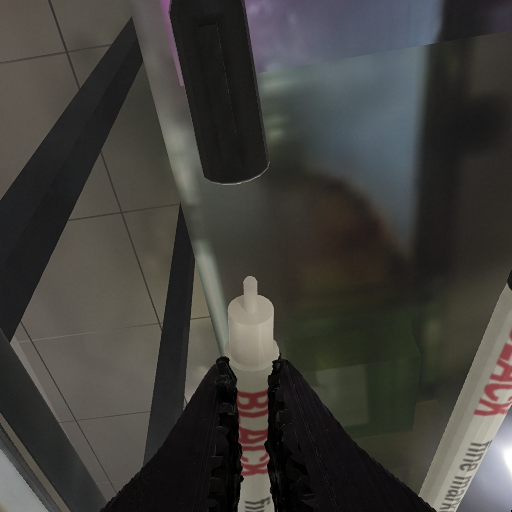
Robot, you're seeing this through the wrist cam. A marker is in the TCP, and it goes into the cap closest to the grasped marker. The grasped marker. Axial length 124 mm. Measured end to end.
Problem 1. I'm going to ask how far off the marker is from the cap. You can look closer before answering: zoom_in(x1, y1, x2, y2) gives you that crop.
zoom_in(60, 60, 350, 350)
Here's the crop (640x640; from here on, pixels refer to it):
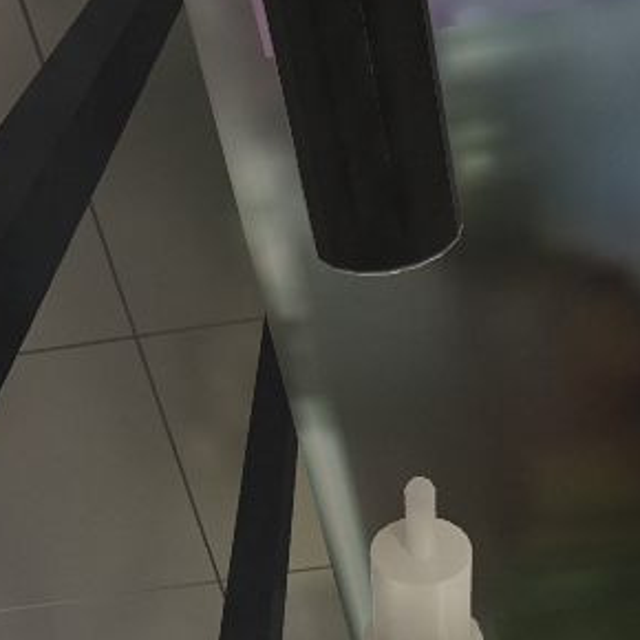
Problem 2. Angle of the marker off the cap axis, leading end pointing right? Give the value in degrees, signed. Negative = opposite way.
8
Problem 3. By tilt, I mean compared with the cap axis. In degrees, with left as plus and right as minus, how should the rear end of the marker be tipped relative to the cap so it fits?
-8°
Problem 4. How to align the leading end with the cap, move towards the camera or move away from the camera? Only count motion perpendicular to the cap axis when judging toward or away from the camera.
away
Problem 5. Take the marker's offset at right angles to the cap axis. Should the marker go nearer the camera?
No
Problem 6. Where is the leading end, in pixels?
[419, 480]
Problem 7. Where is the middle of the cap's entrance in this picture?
[388, 240]
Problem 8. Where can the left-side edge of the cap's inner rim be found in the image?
[326, 252]
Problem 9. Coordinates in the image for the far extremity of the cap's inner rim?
[383, 213]
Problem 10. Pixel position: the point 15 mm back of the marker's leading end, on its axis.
[422, 630]
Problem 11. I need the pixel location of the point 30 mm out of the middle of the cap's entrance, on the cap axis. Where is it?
[446, 555]
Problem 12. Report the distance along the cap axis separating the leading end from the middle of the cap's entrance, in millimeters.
13.8 mm
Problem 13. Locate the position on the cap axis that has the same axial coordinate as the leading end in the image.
[418, 401]
